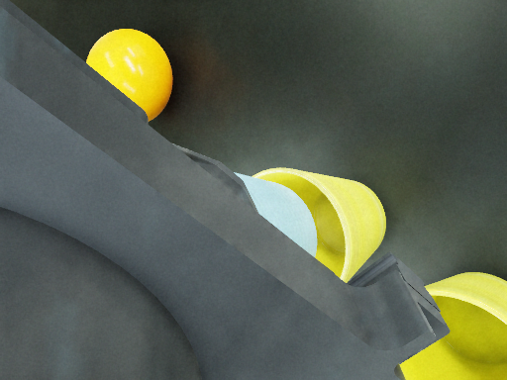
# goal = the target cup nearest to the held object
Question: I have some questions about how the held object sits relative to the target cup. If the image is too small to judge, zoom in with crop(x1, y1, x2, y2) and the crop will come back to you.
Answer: crop(90, 70, 400, 380)
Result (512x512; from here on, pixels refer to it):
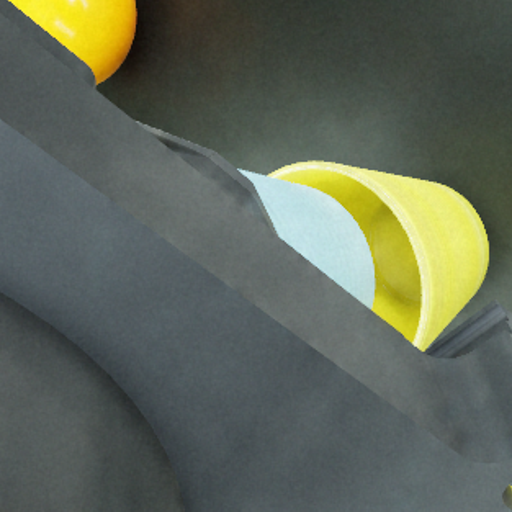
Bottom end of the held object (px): (293, 274)
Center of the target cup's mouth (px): (315, 283)
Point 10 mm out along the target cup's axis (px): (298, 288)
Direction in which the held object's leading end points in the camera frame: [0.53, -0.05, 0.85]
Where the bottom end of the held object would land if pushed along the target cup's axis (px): (320, 266)

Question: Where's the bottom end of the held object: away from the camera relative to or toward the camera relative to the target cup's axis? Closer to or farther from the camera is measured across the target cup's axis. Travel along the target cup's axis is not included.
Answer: Toward

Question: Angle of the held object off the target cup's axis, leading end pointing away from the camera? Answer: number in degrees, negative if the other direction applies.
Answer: 5

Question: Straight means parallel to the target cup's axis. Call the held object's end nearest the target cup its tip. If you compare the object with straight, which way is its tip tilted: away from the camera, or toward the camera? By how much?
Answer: Away from the camera, 5 degrees

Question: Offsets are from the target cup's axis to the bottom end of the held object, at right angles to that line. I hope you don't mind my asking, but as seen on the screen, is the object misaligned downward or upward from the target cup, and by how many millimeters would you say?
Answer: Upward, 4.6 mm
